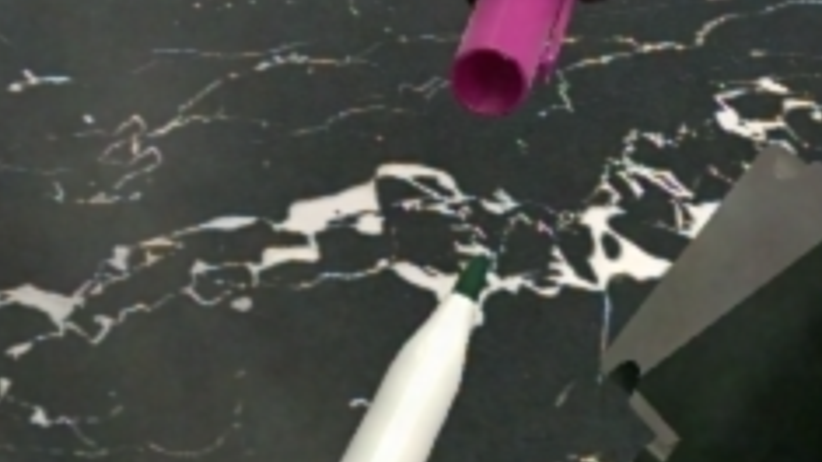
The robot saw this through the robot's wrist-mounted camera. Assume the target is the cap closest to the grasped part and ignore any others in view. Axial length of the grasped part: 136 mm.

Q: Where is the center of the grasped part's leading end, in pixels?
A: (484, 254)
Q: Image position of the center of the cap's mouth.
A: (488, 82)
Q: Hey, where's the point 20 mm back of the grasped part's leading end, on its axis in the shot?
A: (413, 399)
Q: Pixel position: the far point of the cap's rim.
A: (479, 110)
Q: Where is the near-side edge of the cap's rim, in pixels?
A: (497, 53)
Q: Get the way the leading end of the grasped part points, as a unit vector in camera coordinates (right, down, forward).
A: [0.43, -0.75, 0.50]
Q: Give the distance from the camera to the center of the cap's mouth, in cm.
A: 19.1 cm
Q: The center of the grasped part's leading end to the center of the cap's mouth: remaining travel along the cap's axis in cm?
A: 2.45 cm
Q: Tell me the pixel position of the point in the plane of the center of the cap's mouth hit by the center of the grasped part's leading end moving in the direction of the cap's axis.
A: (518, 146)
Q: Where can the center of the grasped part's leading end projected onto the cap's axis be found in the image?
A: (450, 184)
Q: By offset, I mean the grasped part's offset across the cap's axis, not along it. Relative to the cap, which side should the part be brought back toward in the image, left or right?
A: Left
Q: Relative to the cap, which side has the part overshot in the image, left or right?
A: Right
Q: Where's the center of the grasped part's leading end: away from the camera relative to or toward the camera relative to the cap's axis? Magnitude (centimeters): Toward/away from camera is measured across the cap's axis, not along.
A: Away, 0.81 cm
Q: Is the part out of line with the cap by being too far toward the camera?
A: No
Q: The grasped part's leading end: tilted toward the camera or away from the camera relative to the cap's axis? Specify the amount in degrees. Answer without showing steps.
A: Toward, 28°
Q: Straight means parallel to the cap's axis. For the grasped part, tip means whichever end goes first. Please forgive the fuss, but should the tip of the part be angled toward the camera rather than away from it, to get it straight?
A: No
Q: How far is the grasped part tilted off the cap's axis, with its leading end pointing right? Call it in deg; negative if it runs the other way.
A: 7
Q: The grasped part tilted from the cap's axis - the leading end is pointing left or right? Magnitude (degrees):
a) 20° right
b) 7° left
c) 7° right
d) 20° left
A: c
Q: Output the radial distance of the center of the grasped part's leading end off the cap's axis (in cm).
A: 1.04 cm
